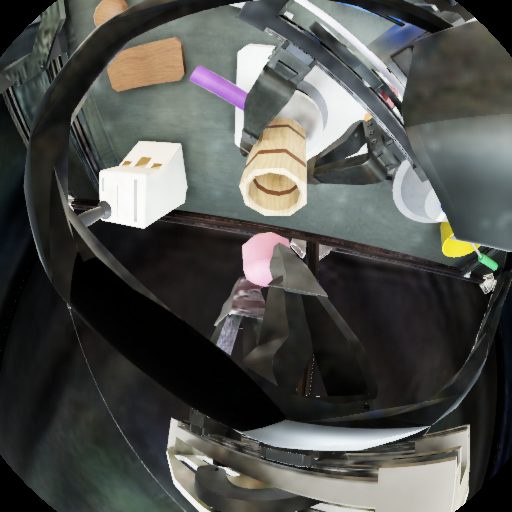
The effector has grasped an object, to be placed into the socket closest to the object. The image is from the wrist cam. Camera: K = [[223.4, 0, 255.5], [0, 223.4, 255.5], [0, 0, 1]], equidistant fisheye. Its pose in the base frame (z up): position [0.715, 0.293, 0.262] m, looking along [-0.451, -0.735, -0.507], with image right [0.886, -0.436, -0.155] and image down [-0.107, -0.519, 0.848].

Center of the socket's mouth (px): (273, 194)
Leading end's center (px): (265, 242)
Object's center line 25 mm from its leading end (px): (269, 278)
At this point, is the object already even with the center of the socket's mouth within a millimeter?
No
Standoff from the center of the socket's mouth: 2.9 cm
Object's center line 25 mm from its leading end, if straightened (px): (259, 279)
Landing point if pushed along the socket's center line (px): (271, 207)
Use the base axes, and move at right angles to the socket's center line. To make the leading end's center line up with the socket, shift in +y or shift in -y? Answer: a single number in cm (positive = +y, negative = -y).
1.0
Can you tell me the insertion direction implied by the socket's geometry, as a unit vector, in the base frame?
[0.00, 0.00, -1.00]
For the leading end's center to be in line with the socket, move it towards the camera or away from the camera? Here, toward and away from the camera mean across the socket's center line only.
Towards
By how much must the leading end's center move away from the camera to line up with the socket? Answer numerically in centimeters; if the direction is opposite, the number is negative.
-1.2
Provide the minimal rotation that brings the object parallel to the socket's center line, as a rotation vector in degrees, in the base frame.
[-4, -13, 0]
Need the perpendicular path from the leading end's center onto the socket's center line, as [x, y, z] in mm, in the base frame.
[6.3, 10.2, 0.0]
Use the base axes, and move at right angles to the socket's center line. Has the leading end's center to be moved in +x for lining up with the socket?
Yes
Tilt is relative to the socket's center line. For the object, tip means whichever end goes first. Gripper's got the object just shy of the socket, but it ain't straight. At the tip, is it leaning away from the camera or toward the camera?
Away
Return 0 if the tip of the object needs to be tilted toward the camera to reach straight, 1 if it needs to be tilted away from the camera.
0
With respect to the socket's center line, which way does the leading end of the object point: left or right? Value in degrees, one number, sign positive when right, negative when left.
-13
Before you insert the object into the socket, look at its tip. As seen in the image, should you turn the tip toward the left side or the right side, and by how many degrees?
The right side, 13 degrees
